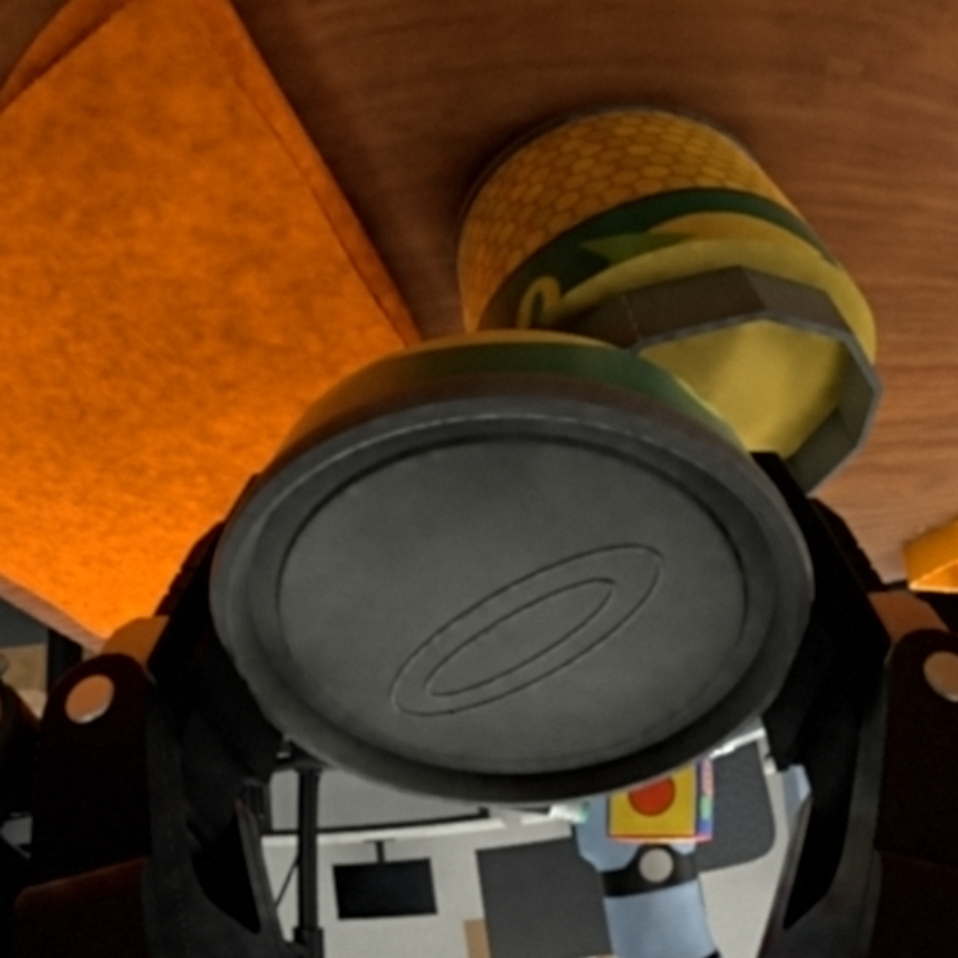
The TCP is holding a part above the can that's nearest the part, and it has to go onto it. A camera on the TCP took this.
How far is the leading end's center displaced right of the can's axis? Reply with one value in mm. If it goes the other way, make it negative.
-29.0

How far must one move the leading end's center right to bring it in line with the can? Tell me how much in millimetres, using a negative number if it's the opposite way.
29.0

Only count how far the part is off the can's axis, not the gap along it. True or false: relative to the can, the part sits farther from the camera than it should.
False

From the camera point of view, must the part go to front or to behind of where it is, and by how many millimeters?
To behind, 9.8 mm

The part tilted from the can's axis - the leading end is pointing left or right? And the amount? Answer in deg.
1° right

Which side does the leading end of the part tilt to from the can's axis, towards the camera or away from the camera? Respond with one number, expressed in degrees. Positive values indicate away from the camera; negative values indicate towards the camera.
23

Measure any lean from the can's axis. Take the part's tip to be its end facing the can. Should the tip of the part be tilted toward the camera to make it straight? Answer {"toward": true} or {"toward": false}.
{"toward": true}

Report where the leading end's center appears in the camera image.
(511, 583)

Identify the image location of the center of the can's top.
(708, 459)

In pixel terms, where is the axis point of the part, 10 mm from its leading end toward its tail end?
(511, 647)

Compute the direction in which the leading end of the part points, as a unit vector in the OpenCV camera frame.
[0.00, -0.66, 0.75]

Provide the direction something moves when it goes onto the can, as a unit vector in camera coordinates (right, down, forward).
[-0.14, -0.89, 0.44]

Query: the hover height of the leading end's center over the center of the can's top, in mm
15.7

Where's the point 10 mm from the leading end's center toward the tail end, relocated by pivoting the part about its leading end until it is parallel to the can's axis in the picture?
(524, 662)

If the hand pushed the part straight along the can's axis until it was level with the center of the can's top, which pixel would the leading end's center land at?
(495, 476)
